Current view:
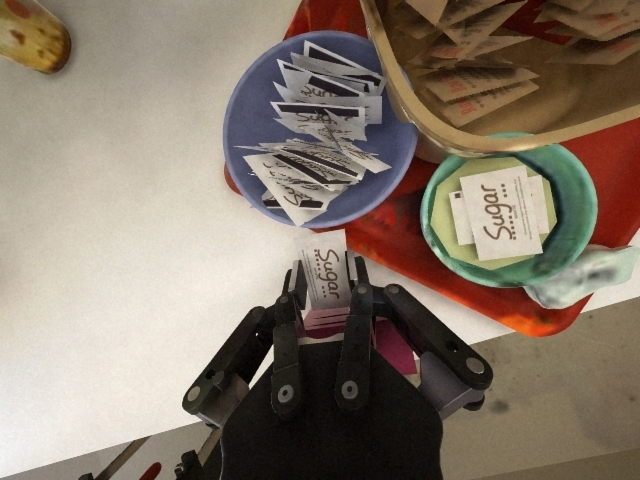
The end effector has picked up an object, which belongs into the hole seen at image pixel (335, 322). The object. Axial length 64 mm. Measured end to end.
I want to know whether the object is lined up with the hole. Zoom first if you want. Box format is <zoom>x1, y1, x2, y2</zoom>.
<zoom>310, 200, 460, 350</zoom>
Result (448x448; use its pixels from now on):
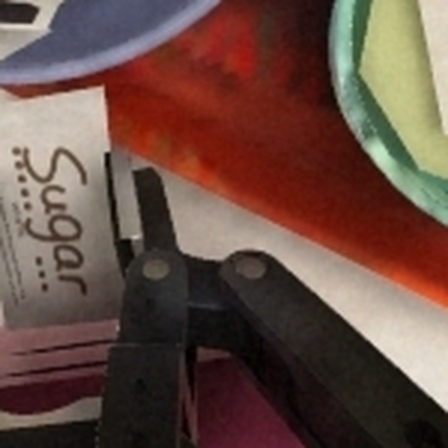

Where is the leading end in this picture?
(66, 324)

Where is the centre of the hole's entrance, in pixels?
(76, 366)

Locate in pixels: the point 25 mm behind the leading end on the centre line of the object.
(50, 238)

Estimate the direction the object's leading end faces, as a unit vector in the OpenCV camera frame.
[0.18, 0.98, 0.11]

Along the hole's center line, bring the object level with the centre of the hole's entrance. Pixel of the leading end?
(68, 335)

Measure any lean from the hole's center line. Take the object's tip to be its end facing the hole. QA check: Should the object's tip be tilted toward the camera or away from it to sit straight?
The tip should be tilted 7° toward the camera.

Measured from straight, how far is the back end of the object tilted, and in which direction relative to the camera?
7°, toward the camera

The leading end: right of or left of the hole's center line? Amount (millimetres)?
0.5 mm left

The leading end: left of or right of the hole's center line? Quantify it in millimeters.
0.5 mm left

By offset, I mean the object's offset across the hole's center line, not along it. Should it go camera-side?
Yes.

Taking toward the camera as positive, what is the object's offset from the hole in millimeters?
-22.8 mm
